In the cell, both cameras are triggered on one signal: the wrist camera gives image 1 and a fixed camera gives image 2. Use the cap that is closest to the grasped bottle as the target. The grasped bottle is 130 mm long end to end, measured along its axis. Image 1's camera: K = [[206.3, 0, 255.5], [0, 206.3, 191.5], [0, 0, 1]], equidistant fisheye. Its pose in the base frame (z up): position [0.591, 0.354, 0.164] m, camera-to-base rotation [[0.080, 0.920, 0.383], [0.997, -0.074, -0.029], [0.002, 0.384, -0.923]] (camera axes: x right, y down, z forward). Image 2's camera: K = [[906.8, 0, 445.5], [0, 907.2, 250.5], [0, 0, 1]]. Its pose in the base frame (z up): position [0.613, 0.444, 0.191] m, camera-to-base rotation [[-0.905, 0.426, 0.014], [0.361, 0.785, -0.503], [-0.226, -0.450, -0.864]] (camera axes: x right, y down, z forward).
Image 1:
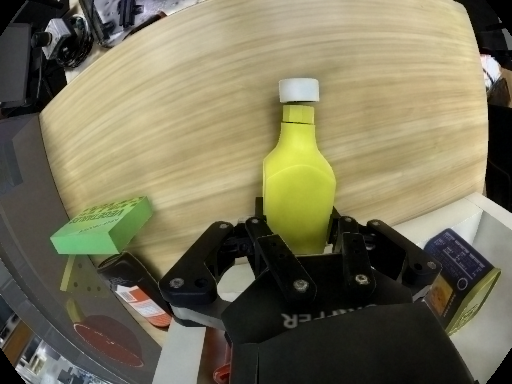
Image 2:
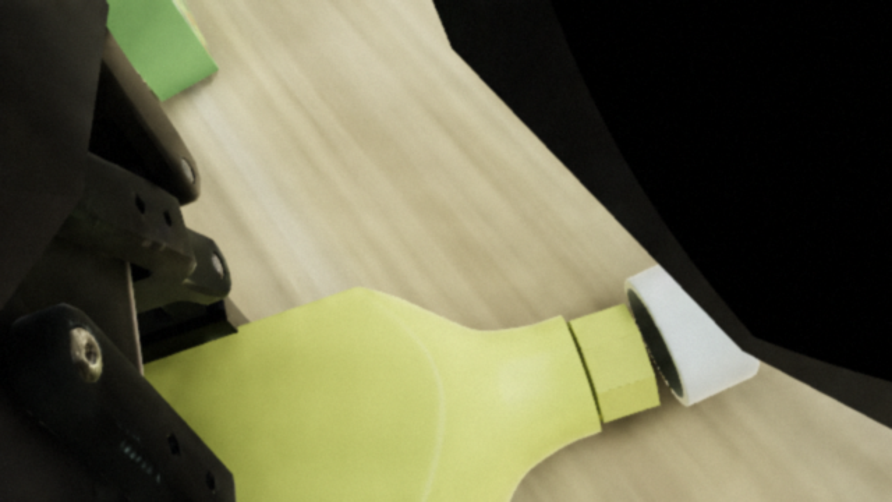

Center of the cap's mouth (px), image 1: (299, 101)
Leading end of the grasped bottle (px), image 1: (299, 106)
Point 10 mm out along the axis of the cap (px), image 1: (300, 115)
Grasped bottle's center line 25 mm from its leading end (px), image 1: (297, 141)
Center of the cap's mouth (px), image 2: (655, 342)
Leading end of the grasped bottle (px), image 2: (639, 353)
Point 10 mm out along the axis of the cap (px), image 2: (608, 364)
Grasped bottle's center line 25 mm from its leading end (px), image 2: (518, 394)
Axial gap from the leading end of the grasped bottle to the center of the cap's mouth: 3.4 mm
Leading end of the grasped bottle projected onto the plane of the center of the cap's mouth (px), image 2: (655, 345)
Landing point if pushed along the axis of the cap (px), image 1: (298, 101)
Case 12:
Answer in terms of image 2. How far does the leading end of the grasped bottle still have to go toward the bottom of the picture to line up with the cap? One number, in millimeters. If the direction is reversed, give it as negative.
-0.6
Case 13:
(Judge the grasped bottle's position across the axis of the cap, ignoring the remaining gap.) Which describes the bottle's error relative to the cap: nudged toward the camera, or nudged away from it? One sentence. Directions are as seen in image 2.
It's nudged away from the camera.
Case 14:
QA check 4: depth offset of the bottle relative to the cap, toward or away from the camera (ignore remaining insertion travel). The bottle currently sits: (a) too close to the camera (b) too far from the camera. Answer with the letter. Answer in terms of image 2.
b
